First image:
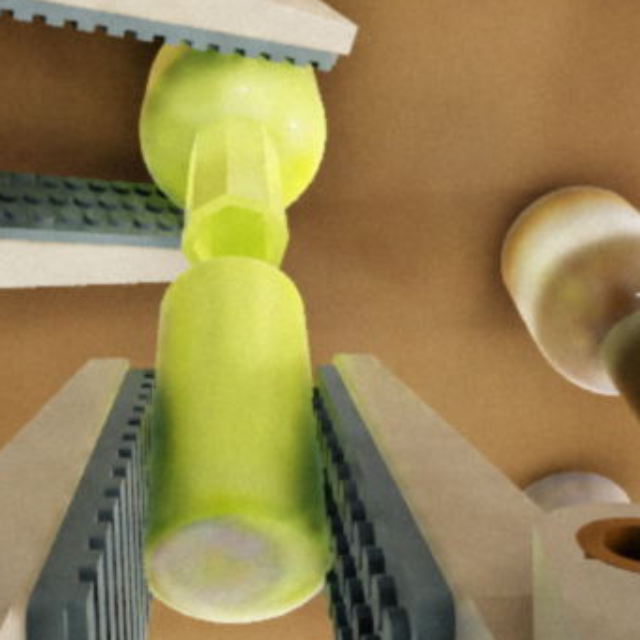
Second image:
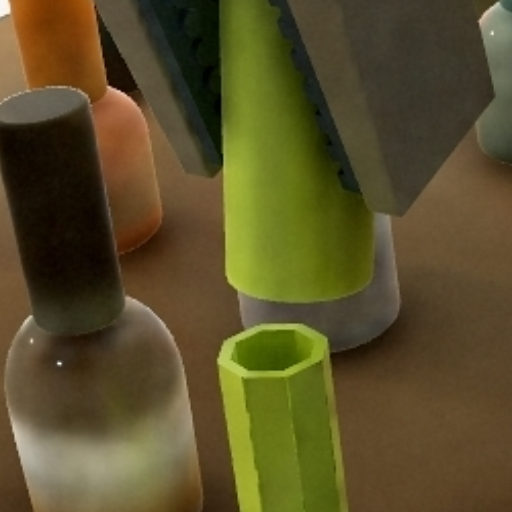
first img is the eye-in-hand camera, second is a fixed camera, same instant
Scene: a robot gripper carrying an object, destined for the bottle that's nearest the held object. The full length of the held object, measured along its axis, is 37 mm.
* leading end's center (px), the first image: (231, 311)
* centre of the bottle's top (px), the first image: (234, 243)
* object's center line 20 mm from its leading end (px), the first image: (233, 434)
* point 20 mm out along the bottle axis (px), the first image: (237, 322)
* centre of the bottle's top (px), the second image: (272, 349)
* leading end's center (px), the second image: (299, 279)
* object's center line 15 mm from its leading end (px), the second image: (299, 153)
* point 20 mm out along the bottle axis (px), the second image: (248, 193)
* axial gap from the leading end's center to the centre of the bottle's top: 6.4 mm
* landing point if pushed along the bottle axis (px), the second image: (306, 327)
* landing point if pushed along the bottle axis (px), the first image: (231, 287)
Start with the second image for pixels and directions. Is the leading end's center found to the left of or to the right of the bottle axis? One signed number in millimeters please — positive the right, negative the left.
4.2
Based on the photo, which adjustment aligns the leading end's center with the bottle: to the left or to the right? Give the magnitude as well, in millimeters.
left, 4.2 mm
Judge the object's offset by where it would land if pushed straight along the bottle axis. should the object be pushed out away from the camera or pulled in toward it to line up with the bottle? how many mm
pulled in toward the camera, 4.0 mm
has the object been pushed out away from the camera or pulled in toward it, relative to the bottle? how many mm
pushed out away from the camera, 4.0 mm
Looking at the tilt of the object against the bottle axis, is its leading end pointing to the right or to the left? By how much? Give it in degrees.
left, 7.2°
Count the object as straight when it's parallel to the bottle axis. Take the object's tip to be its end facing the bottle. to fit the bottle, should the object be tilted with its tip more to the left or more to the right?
right
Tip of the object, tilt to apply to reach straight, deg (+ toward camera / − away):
-8.0°
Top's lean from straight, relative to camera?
8.0° away from the camera.
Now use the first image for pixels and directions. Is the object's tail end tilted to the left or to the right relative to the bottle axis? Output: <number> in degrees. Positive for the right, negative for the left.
-0.3
